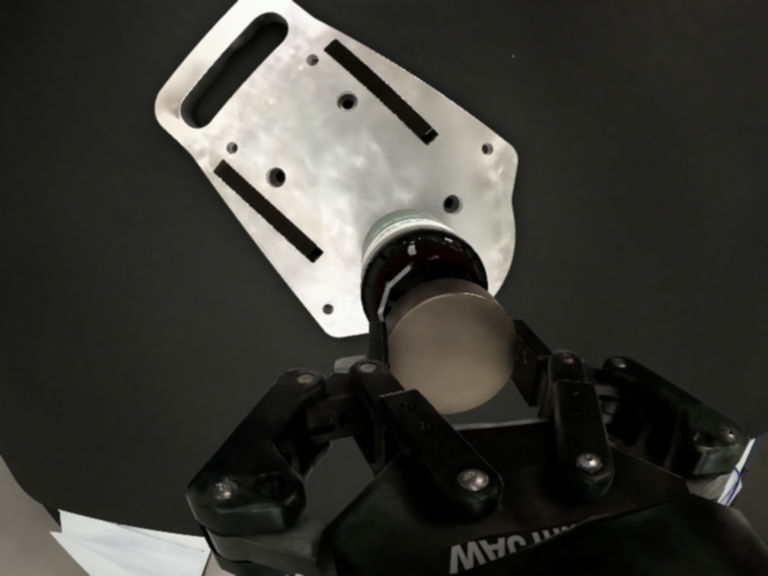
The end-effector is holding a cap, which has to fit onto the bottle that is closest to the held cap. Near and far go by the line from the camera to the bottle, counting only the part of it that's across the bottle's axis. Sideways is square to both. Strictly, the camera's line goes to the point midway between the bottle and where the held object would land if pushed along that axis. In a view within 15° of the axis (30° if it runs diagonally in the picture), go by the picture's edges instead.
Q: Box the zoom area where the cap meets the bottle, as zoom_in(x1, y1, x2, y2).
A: zoom_in(290, 170, 560, 440)
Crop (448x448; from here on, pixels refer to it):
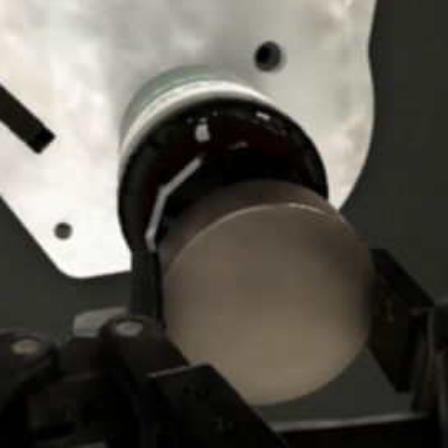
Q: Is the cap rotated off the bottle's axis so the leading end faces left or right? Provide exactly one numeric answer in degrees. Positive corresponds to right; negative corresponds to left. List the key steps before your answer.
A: Leading end at [257, 279]
10 mm back along its center line: [263, 298]
If it were straight, that would be at [265, 297]
The difference has a component of 1.4 px left
At about 4.1 px/mm, that's 1.4 / 4.1 = 0.3 mm
Its tail end leans asin(0.3 / 10) = 2° that way, so its leading end points right
Final answer: 2
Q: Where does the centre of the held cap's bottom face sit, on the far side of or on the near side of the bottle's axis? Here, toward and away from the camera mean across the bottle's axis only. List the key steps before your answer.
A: Leading end at [257, 279], bottle at [240, 238]
Gap along the axis ≈ 2.9 mm
Pushed straight on, it lands at [255, 275]
Its miss has a component of 39.6 px to the far side
Scale that way ≈ 3.49 px/mm
Offset = 39.6 / 3.49 = 11.3 mm
Final answer: Far side
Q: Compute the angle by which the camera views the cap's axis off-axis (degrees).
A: 28
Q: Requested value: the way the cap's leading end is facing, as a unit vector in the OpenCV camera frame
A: [-0.02, -0.33, 0.94]
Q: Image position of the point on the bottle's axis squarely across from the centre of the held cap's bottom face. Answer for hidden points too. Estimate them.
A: [242, 242]
